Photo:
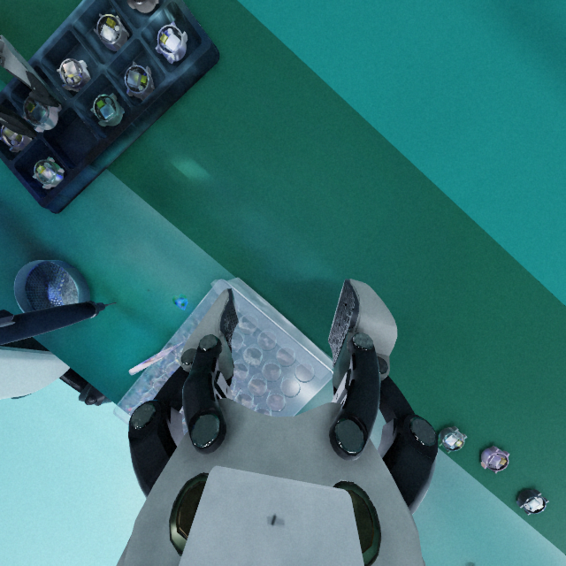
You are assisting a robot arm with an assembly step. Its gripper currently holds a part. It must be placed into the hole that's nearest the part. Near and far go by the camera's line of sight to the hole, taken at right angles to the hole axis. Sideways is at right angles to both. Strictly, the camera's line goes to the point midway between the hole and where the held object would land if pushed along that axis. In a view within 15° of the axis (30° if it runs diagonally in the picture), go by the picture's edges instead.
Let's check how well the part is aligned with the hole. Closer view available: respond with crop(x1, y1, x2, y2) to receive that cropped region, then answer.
crop(0, 70, 160, 230)
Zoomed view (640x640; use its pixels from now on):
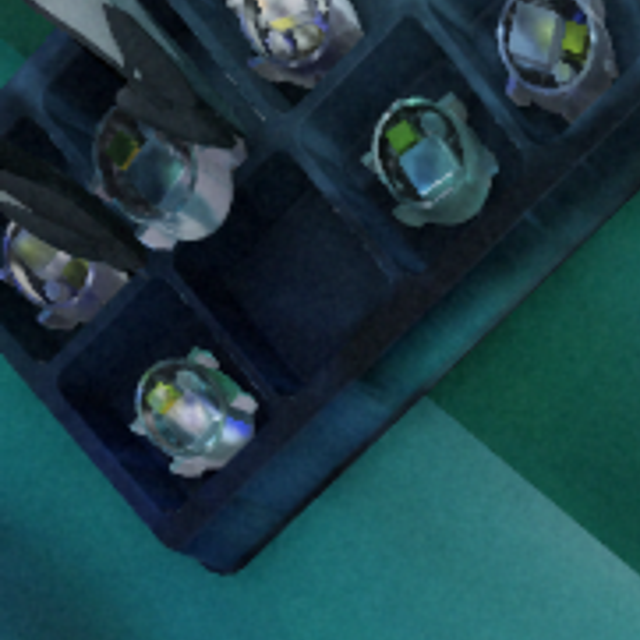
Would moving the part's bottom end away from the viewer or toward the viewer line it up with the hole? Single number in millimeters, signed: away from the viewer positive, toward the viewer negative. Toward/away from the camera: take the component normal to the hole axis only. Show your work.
Leading end at (185, 184), hole at (283, 275)
Gap along the axis ≈ 20.5 mm
Pushed straight in, it lands at (260, 229)
Its miss has a component of 37.9 px away from the viewer
Scale that way ≈ 2.84 px/mm
Offset = 37.9 / 2.84 = 13.3 mm
Final answer: -13.3
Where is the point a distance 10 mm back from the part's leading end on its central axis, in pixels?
(143, 159)
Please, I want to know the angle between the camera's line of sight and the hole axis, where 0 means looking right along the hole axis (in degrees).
53 deg
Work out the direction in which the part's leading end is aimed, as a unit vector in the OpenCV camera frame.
[0.05, -0.12, 0.99]
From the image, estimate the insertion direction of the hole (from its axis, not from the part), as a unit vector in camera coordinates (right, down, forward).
[0.04, -0.12, 0.99]
